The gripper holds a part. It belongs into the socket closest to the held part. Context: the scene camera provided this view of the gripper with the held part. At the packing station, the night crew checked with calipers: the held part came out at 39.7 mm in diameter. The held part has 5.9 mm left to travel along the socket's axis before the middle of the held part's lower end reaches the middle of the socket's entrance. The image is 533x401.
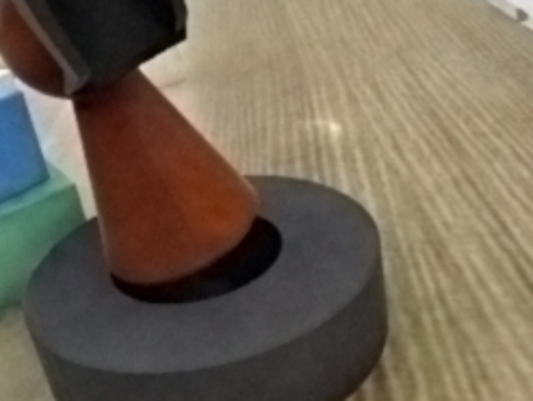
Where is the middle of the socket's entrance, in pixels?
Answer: [195, 253]
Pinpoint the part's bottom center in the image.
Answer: [183, 231]
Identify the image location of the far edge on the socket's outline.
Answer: [185, 215]
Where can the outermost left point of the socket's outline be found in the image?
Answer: [110, 273]
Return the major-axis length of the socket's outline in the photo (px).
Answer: 175
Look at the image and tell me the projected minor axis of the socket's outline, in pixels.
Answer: 87
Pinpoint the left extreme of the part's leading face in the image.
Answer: [109, 264]
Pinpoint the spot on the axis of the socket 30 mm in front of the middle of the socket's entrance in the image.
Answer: [168, 140]
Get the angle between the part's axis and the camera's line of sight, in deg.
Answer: 60.4
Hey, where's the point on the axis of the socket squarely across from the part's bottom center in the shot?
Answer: [190, 232]
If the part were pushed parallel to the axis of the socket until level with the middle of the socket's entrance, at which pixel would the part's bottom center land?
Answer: [188, 252]
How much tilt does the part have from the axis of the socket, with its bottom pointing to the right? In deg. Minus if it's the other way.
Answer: 12.7
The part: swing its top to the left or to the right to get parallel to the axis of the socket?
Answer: right
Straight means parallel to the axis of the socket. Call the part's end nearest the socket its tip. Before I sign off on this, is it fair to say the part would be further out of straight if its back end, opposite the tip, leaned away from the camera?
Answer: No
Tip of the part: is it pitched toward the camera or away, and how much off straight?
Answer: Away, 3.0°
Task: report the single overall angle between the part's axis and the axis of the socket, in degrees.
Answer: 13.0
